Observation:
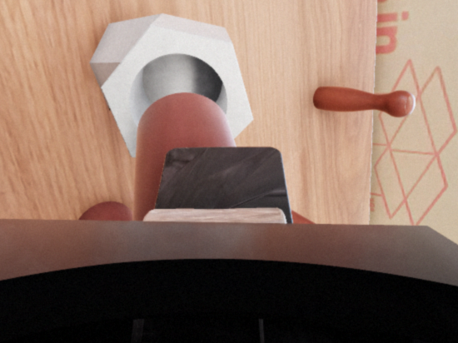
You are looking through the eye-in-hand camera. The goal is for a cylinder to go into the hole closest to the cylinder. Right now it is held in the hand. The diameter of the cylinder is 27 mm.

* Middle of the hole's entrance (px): [178, 104]
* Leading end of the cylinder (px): [183, 135]
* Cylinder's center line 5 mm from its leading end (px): [184, 143]
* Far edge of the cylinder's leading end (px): [177, 172]
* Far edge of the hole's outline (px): [172, 149]
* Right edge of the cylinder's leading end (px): [228, 138]
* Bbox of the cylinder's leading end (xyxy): [136, 91, 229, 172]
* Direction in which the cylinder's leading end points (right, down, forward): [-0.10, -0.60, 0.79]

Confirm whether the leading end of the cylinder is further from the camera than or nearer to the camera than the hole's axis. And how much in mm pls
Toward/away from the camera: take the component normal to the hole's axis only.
Further, 3 mm

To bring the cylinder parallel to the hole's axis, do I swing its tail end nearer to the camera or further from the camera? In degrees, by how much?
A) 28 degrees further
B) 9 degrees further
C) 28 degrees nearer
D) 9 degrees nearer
D

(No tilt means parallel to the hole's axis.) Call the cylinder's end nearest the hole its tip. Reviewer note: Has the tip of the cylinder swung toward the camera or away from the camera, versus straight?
The tip has swung 9° toward the camera.

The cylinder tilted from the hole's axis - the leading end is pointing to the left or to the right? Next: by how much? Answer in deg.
Left, 7 degrees

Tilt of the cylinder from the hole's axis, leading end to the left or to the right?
Left
